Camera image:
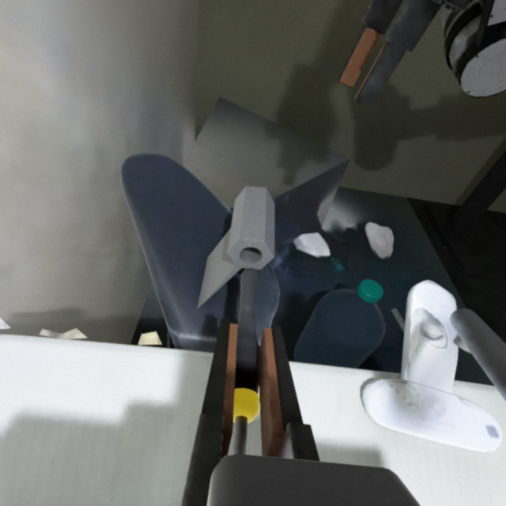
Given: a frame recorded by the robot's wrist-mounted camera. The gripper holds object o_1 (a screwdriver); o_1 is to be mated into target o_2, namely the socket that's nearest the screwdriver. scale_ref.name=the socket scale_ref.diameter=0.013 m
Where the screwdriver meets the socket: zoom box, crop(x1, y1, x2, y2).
crop(180, 210, 290, 320)
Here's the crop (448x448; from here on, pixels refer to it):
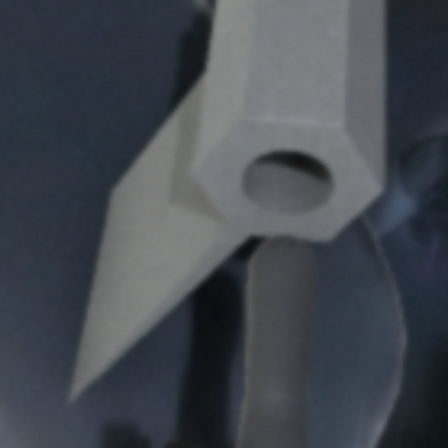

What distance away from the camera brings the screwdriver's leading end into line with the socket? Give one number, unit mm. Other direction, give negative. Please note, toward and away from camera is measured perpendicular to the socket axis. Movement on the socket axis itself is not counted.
-0.1

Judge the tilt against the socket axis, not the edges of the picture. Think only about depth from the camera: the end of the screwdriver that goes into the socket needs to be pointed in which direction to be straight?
Toward the camera

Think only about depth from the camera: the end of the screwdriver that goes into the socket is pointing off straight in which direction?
Away from the camera

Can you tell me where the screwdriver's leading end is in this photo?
(284, 248)

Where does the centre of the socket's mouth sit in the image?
(287, 183)

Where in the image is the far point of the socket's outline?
(285, 214)

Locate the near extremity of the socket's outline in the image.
(290, 150)

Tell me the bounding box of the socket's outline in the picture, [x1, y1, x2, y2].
[241, 150, 334, 215]

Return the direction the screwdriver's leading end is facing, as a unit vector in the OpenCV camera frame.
[0.03, -0.62, 0.78]

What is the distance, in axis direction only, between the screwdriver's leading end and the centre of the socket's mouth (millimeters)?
12.1 mm

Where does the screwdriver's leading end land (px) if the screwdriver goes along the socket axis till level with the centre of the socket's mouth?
(289, 183)
